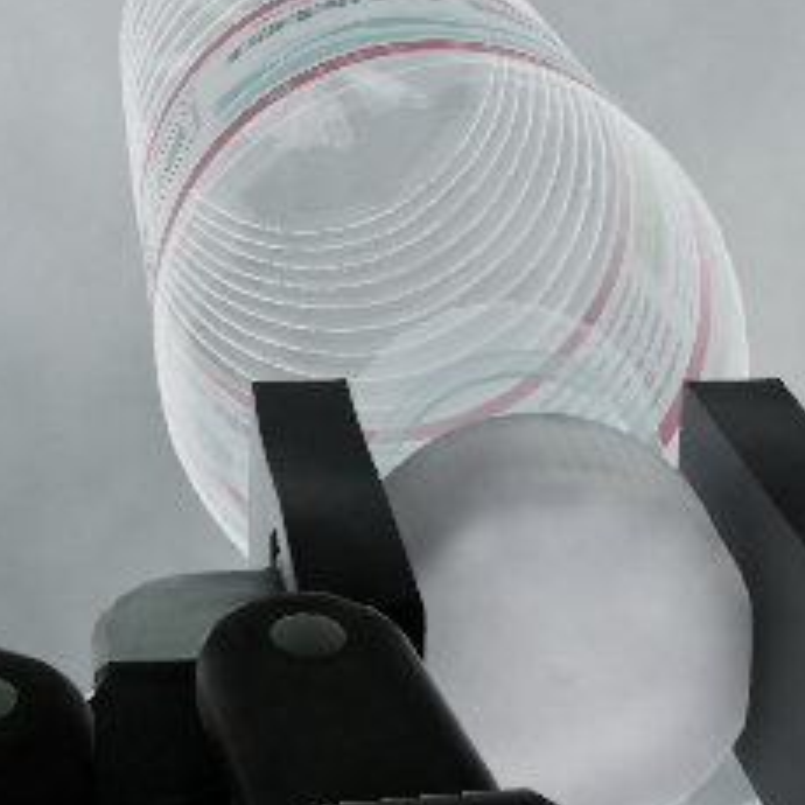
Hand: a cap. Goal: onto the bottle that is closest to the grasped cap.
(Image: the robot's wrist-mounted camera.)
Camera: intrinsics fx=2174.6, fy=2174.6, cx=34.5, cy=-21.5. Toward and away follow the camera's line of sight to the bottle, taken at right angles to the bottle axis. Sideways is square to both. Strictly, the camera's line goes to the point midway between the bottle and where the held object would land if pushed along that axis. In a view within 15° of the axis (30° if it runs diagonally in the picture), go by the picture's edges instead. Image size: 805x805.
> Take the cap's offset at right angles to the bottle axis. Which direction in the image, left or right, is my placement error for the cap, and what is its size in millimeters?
Left, 2.1 mm
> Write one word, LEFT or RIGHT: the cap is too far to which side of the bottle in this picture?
LEFT
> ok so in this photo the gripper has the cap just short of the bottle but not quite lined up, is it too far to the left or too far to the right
too far to the left
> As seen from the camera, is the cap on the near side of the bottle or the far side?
near
